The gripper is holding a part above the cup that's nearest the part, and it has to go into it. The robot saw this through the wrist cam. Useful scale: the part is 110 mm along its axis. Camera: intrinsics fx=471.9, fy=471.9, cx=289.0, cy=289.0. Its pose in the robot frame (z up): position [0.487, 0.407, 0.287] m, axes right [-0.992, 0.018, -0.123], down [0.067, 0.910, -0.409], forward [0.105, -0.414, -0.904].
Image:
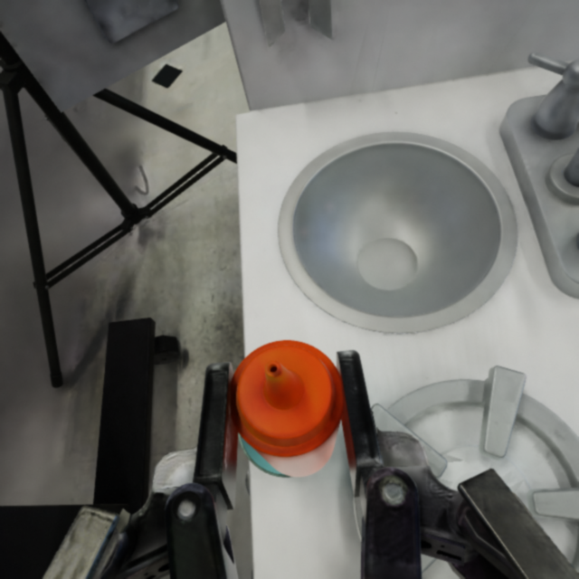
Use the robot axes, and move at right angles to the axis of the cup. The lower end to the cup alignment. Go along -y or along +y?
-y
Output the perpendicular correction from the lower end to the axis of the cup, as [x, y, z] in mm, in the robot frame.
[5.4, -6.8, 0.0]
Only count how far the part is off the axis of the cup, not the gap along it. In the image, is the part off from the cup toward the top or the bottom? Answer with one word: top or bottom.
bottom
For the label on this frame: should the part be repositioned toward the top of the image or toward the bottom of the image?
Top
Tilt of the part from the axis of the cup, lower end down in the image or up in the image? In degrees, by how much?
1° down
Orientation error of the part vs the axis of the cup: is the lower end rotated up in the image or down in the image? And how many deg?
1° down
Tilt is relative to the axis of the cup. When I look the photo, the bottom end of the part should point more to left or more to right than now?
right
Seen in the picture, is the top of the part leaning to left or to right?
right
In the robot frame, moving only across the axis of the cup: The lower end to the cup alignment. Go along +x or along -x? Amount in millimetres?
5.4 mm +x
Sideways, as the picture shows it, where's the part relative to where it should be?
Too far right
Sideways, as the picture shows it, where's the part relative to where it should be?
Too far right
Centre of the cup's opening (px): (286, 423)
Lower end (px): (297, 437)
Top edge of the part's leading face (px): (297, 400)
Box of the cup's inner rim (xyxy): [240, 376, 334, 474]
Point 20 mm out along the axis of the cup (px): (280, 416)
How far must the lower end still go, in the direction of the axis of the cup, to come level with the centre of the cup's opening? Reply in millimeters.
Can't tell exactly when looking along the axis: probably 0 to 21 mm. A side view would settle it.
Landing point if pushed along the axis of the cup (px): (298, 438)
